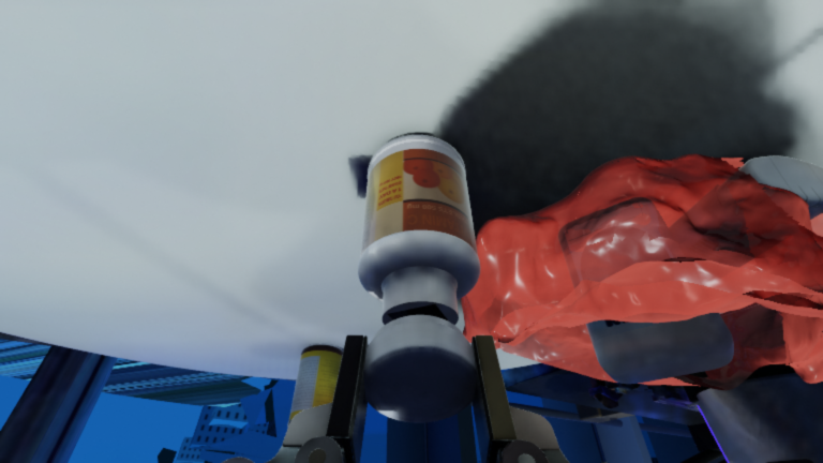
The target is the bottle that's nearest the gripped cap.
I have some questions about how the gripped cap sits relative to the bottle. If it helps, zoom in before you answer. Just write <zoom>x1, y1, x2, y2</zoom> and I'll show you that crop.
<zoom>300, 250, 490, 440</zoom>
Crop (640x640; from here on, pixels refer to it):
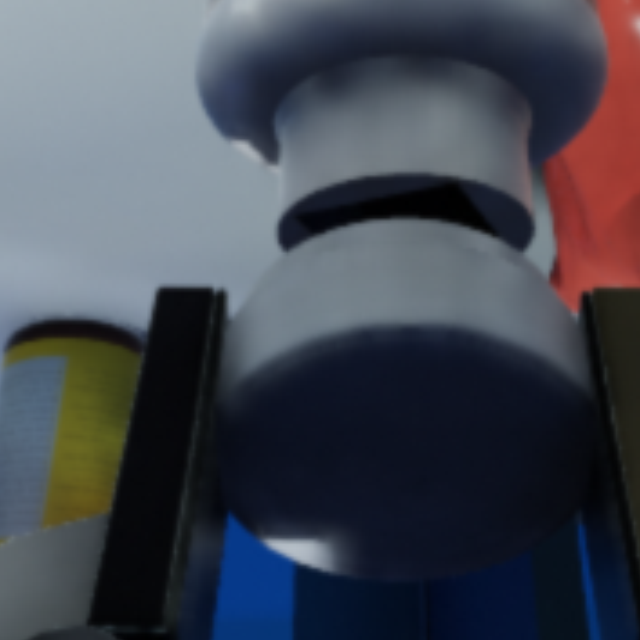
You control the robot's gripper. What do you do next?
Tilt the gripped cap's tail end 21° farther from the camera, pivoting on its leading end. Move the gripped cap 7.6 mm farther from the camera. Then guide it straight on.
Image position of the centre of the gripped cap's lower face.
(401, 341)
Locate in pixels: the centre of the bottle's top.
(405, 235)
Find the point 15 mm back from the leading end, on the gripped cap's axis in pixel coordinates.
(405, 458)
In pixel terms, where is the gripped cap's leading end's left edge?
(237, 345)
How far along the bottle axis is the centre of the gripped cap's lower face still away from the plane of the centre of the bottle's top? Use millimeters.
16.3 mm
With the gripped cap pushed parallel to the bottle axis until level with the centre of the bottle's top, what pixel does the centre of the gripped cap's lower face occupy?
(398, 207)
